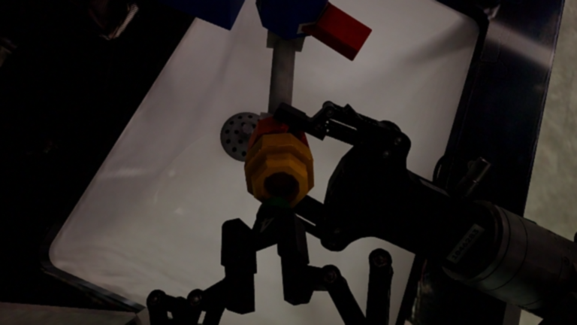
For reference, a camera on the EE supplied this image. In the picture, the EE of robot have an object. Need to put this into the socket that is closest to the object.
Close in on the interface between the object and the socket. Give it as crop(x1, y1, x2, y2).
crop(200, 130, 340, 270)
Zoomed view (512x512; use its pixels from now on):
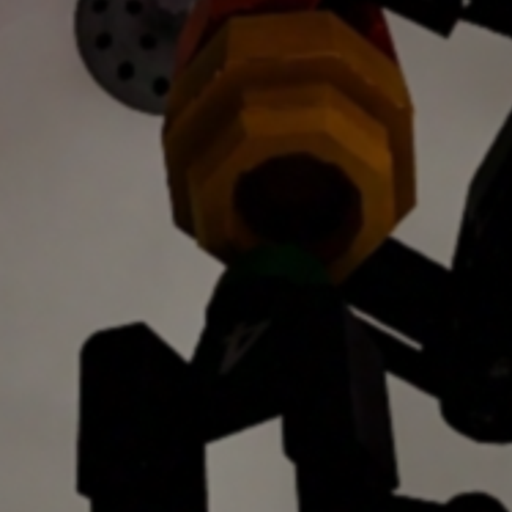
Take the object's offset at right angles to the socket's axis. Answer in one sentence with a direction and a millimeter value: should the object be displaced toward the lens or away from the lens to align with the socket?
It should be displaced 9.7 mm toward the lens.
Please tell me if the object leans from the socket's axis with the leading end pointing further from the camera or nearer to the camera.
further
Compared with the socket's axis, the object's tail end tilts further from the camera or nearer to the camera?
nearer
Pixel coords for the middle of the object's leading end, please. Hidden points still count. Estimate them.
(278, 290)
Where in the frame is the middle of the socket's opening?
(293, 214)
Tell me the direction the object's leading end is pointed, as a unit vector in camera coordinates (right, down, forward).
[0.11, -0.33, 0.94]
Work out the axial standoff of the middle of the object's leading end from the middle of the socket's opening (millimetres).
3.8
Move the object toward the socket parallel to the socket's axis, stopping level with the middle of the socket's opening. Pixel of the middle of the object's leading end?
(278, 275)
